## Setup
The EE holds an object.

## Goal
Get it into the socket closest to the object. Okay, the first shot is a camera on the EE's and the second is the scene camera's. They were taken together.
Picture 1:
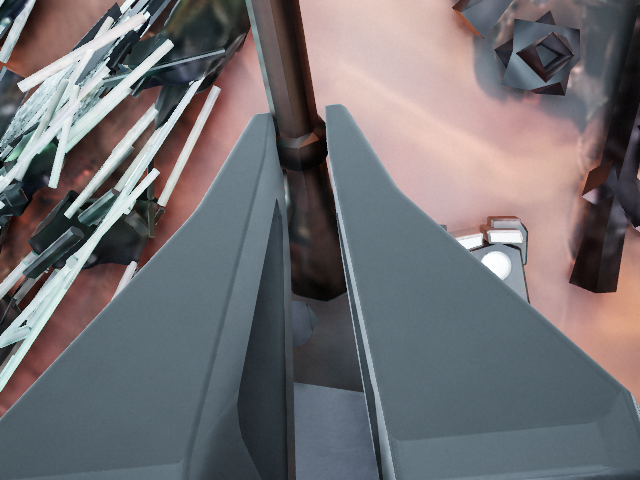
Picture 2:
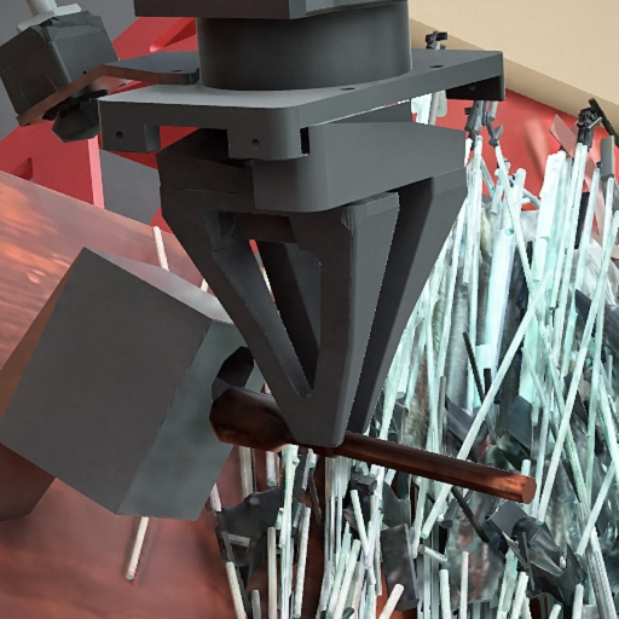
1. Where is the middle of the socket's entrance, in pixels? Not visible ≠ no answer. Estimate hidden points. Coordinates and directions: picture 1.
(271, 326)
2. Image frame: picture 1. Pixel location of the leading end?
(325, 279)
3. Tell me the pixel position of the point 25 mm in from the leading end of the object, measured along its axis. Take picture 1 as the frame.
(309, 193)
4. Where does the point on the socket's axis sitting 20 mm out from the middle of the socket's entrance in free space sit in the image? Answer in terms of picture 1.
(251, 247)
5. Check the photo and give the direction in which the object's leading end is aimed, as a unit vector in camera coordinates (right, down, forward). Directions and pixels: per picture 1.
[0.13, 0.68, 0.72]
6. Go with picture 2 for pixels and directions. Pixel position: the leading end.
(222, 412)
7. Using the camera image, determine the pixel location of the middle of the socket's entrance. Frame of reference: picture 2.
(232, 376)
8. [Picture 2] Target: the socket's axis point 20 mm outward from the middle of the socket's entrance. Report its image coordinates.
(286, 407)
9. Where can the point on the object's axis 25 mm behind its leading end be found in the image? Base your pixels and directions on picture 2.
(292, 430)
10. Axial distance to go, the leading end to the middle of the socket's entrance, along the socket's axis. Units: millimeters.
7 mm
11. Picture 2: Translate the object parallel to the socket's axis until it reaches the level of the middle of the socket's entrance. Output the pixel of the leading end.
(202, 400)
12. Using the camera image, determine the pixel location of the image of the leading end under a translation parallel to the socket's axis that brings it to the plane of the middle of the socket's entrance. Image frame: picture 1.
(331, 306)
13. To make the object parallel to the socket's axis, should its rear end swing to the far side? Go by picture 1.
yes
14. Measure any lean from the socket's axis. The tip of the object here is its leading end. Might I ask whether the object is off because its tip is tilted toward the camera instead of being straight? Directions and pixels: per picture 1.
No
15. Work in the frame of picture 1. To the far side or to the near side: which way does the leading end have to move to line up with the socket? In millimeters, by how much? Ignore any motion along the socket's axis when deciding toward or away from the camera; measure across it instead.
2 mm to the near side
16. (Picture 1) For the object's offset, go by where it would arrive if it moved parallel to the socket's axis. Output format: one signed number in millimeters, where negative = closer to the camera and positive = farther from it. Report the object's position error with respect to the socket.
2
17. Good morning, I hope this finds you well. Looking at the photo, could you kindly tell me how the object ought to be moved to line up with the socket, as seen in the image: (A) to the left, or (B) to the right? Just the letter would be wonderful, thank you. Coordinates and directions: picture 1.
A
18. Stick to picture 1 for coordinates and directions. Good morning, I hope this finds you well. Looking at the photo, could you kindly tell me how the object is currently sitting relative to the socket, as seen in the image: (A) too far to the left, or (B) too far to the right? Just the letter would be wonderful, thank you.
B
